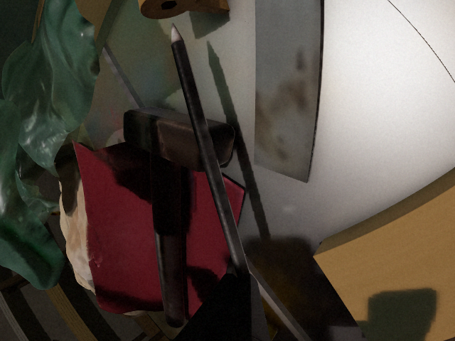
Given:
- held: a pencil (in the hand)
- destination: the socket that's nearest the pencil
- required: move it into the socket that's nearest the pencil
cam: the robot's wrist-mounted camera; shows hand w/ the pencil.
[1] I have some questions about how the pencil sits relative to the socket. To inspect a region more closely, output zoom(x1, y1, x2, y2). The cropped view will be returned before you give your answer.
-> zoom(100, 0, 200, 100)
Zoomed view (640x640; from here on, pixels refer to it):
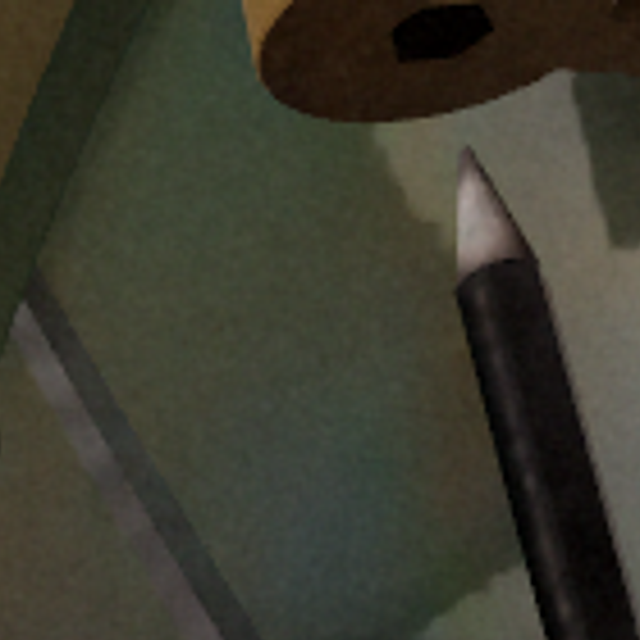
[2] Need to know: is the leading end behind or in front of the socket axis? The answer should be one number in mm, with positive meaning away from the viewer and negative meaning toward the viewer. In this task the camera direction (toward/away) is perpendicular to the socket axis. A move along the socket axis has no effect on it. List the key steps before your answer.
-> Leading end at (465, 150), socket at (438, 33)
Gap along the axis ≈ 5.9 mm
Pushed straight in, it lands at (450, 90)
Its miss has a component of 58.4 px away from the viewer
Scale that way ≈ 6.21 px/mm
Offset = 58.4 / 6.21 = 9.4 mm
Final answer: 9.4
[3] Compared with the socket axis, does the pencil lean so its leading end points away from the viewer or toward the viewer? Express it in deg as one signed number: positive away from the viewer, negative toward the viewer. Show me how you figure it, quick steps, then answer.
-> Leading end at (465, 150)
30 mm back along its center line: (553, 483)
If it were straight, that would be at (549, 491)
The difference has a component of 6.6 px toward the viewer
At about 3.22 px/mm, that's 6.6 / 3.22 = 2.0 mm
Its rear end leans asin(2.0 / 30) = 4° that way, so its leading end points away from the viewer
Final answer: 4
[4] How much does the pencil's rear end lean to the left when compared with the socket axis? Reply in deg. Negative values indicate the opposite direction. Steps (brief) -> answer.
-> Leading end at (465, 150)
30 mm back along its center line: (553, 483)
If it were straight, that would be at (549, 491)
The difference has a component of 5.7 px to the right
At about 13.7 px/mm, that's 5.7 / 13.7 = 0.4 mm
Its rear end leans asin(0.4 / 30) = 1° that way, so its leading end points to the left
Final answer: -1
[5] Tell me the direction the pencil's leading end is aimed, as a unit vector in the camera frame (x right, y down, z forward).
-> [-0.27, -0.96, -0.12]
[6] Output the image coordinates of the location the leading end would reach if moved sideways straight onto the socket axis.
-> (452, 96)
